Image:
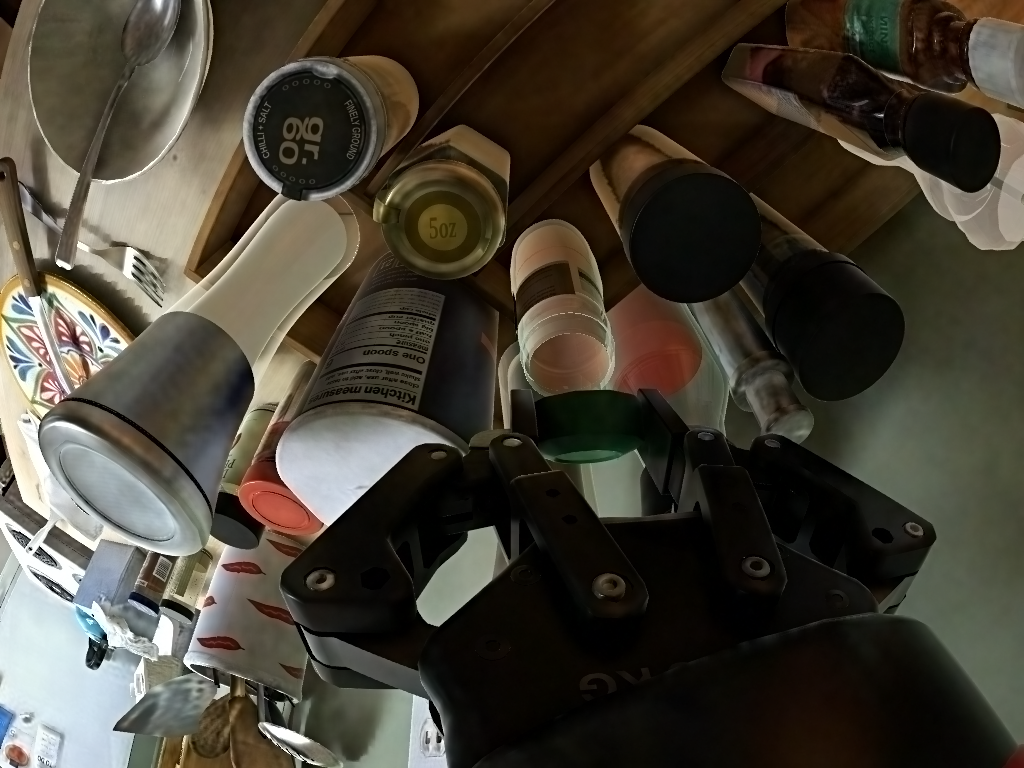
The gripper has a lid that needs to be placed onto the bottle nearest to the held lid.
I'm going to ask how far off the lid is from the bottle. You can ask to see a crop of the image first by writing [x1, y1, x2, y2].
[480, 240, 720, 480]
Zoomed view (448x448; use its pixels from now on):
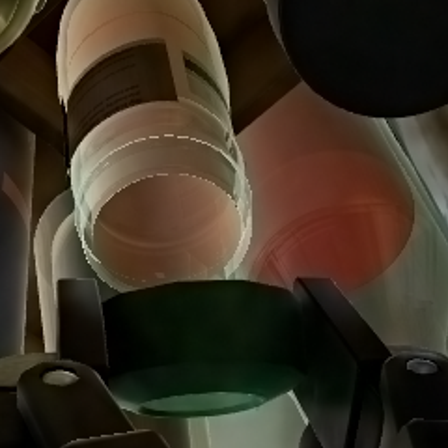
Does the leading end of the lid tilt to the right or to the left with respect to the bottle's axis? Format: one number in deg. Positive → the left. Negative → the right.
-4
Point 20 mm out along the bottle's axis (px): (177, 305)
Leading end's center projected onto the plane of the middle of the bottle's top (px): (183, 249)
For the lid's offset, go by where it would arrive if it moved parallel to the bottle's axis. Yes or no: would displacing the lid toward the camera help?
Yes
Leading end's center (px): (193, 314)
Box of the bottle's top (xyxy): [82, 167, 252, 301]
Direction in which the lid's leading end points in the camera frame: [-0.03, -0.94, 0.34]
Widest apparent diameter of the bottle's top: 172 px
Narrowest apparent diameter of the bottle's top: 134 px
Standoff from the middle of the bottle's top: 19 mm
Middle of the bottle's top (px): (167, 238)
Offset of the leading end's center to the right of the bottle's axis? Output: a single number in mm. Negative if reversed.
3
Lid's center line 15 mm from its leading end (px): (199, 392)
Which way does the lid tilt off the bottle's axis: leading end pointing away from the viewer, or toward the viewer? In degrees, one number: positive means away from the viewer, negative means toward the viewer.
-30
